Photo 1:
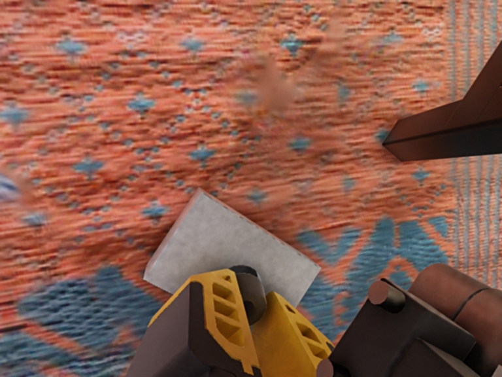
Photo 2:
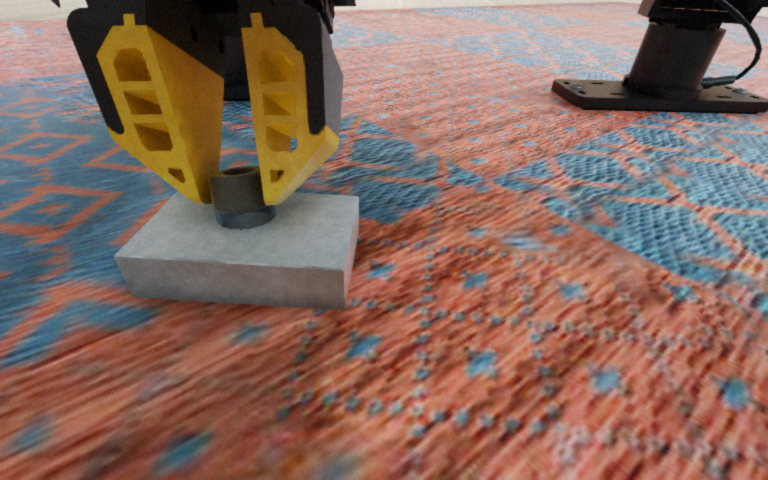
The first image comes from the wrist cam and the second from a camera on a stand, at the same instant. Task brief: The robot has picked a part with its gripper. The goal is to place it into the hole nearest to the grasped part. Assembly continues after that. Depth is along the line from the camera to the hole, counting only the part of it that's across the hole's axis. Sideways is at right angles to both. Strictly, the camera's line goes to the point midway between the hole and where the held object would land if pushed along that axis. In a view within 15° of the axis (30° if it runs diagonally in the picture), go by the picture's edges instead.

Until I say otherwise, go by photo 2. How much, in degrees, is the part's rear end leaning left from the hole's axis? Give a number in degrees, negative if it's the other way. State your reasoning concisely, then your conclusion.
Leading end at [245, 204]
10 mm back along its center line: [240, 180]
If it were straight, that would be at [241, 182]
The difference has a component of 0.5 px left
At about 2.58 px/mm, that's 0.5 / 2.58 = 0.2 mm
Its rear end leans asin(0.2 / 10) = 1° that way, so its leading end points right
Answer: 1

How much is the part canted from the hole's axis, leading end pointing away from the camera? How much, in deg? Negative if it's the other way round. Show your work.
Leading end at [245, 204]
10 mm back along its center line: [240, 180]
If it were straight, that would be at [241, 182]
The difference has a component of 2.9 px away from the camera
At about 1.12 px/mm, that's 2.9 / 1.12 = 2.6 mm
Its rear end leans asin(2.6 / 10) = 15° that way, so its leading end points towards the camera
Answer: -15

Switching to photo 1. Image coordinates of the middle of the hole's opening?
[238, 288]

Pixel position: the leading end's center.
[239, 291]

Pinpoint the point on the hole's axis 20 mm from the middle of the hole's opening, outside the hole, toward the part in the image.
[247, 306]

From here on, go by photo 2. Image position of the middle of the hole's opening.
[246, 211]

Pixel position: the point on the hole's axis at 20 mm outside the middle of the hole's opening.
[238, 169]

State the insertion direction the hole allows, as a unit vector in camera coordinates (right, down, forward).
[-0.04, 0.81, 0.59]

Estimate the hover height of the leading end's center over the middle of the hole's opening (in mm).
3.8 mm

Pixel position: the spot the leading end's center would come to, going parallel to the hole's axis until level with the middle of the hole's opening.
[247, 211]

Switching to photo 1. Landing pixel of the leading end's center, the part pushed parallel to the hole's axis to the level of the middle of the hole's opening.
[238, 288]
